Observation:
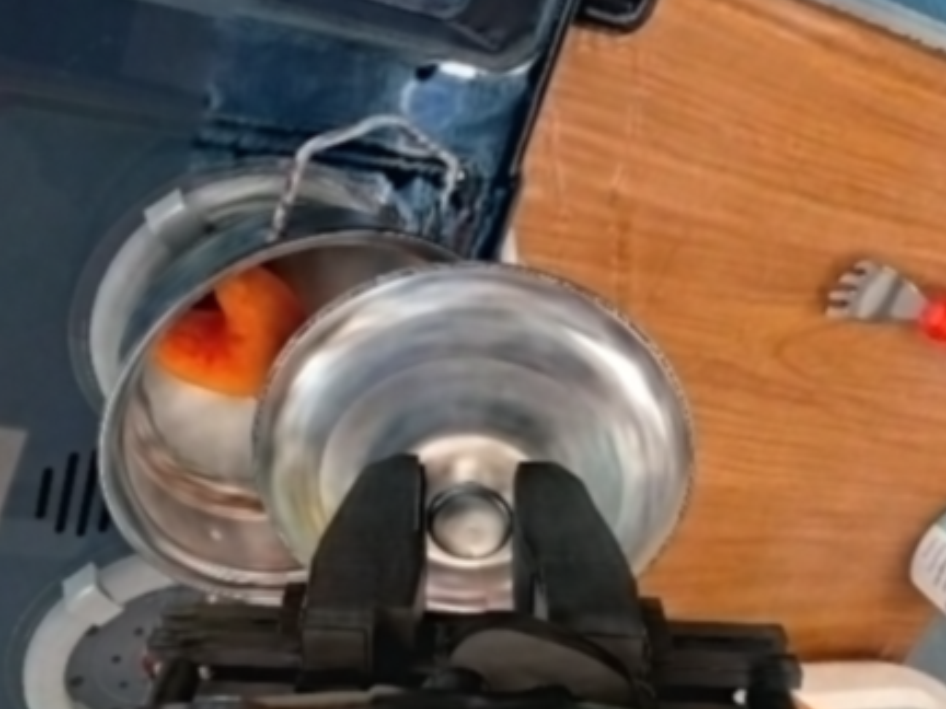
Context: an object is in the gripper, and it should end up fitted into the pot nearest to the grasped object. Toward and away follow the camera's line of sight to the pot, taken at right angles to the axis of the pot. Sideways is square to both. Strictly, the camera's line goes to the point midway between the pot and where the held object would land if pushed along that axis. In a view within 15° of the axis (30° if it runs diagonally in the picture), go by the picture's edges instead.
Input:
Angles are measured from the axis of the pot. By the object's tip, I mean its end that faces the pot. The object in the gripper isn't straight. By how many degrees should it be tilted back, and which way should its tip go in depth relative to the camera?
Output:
16°, tip toward the camera

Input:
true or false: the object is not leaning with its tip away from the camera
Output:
false

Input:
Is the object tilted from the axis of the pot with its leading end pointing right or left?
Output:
right

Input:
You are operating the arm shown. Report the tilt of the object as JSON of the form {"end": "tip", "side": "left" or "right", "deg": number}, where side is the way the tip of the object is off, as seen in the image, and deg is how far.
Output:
{"end": "tip", "side": "right", "deg": 20}

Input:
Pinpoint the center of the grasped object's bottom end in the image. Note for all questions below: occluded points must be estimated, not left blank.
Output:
(470, 459)

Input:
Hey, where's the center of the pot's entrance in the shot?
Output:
(327, 429)

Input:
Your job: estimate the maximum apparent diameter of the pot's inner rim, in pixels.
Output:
433 px

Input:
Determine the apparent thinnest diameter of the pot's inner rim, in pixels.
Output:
330 px

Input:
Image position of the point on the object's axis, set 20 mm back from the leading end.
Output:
(469, 517)

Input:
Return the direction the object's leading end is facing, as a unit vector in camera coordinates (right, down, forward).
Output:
[0.08, -0.37, 0.92]

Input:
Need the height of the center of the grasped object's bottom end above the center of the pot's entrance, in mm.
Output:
21 mm

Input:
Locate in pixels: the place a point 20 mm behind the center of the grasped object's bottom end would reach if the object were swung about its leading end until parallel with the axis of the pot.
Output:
(511, 521)

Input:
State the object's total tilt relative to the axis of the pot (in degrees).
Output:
26°
